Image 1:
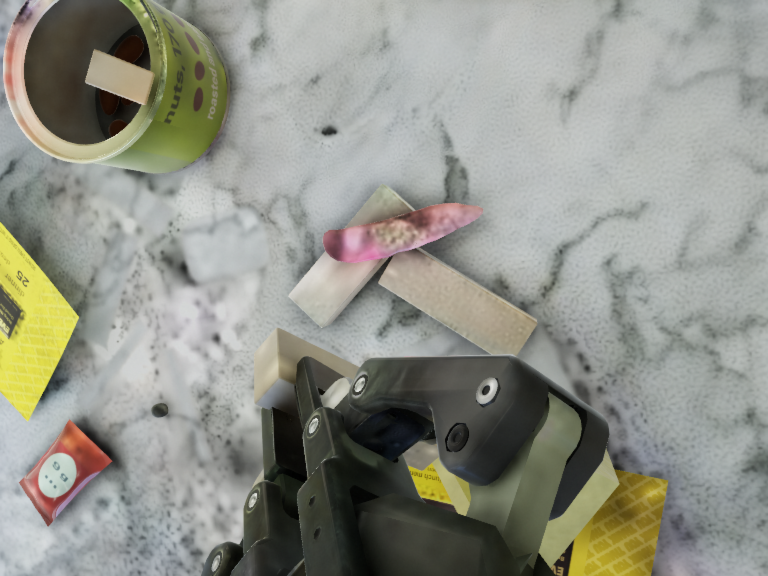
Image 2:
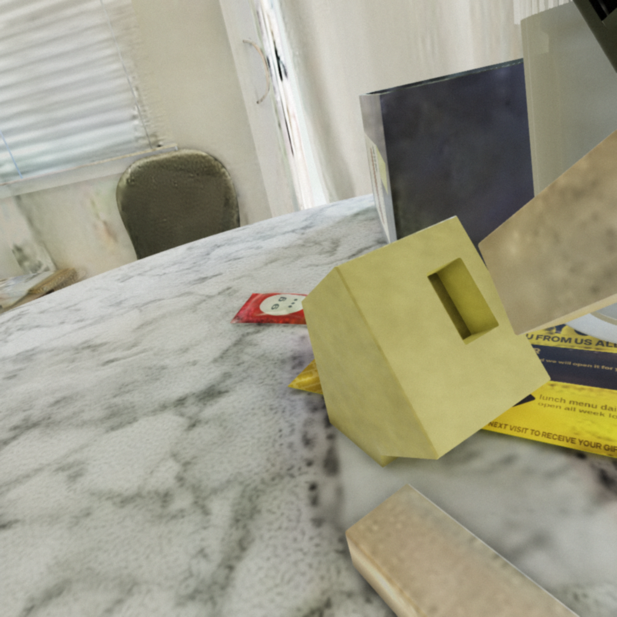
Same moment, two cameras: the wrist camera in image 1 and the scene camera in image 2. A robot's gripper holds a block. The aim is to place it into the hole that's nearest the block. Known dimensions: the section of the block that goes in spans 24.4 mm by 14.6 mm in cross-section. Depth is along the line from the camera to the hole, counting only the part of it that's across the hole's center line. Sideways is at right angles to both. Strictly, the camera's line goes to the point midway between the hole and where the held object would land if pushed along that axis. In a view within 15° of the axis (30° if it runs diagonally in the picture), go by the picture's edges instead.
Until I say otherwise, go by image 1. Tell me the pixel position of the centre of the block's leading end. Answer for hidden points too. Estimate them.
(427, 436)
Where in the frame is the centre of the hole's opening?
(474, 478)
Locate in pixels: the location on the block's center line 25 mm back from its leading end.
(380, 414)
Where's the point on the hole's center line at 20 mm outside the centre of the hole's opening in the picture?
(437, 463)
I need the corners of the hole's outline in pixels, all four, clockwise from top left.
(472, 445), (497, 484), (475, 513), (452, 472)
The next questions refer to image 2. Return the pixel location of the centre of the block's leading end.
(518, 283)
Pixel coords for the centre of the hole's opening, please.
(462, 299)
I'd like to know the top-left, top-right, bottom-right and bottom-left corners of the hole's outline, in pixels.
(425, 273), (460, 256), (499, 325), (465, 345)
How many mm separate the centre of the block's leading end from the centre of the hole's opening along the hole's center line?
30.2 mm
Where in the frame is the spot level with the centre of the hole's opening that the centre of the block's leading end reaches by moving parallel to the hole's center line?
(447, 315)
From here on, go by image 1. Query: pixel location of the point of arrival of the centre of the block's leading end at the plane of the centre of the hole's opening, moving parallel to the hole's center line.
(483, 460)
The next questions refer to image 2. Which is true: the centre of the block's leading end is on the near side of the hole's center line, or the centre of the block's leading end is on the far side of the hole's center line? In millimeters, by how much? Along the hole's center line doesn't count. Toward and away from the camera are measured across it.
Near side, 8.0 mm
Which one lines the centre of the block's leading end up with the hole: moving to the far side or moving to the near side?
Far side
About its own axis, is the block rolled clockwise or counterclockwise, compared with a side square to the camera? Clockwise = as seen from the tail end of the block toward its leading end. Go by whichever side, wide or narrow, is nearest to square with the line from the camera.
Clockwise
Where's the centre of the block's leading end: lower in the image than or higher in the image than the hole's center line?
Lower
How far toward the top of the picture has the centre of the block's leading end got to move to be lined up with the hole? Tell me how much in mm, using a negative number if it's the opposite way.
2.4
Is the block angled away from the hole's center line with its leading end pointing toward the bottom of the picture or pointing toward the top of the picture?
Down
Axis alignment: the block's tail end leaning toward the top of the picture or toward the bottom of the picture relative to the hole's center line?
Up
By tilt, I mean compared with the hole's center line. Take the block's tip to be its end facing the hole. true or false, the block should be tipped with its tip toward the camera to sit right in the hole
true
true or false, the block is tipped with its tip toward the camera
false
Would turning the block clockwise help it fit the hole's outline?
No.
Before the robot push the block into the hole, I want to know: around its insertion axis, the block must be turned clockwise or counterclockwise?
Counterclockwise
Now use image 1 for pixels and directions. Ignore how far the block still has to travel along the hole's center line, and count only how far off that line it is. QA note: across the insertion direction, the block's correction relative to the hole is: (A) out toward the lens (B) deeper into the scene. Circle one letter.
B
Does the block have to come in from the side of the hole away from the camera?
No
